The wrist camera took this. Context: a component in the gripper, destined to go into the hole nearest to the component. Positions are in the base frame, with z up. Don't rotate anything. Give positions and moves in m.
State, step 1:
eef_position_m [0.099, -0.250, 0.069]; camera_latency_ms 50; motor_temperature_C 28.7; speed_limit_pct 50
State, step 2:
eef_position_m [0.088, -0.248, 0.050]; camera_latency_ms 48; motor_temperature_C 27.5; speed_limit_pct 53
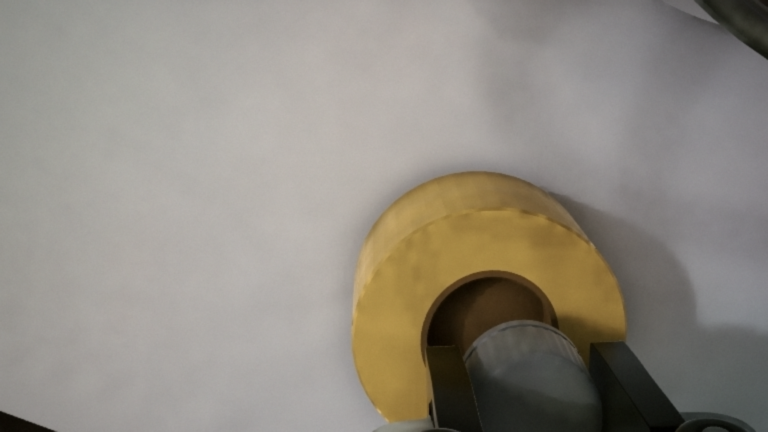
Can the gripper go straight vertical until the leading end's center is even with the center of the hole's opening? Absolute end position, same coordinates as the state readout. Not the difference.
[0.088, -0.248, 0.035]

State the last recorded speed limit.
53%

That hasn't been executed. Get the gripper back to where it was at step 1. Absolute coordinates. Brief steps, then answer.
Now at [0.088, -0.248, 0.050]
Move by [0.011, -0.002, 0.019]
x: 0.088 + 0.011 = 0.099
y: -0.248 - 0.002 = -0.250
z: 0.050 + 0.019 = 0.069
Answer: [0.099, -0.250, 0.069]

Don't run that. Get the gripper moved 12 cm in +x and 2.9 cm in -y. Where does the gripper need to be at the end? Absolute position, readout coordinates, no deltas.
[0.208, -0.277, 0.050]
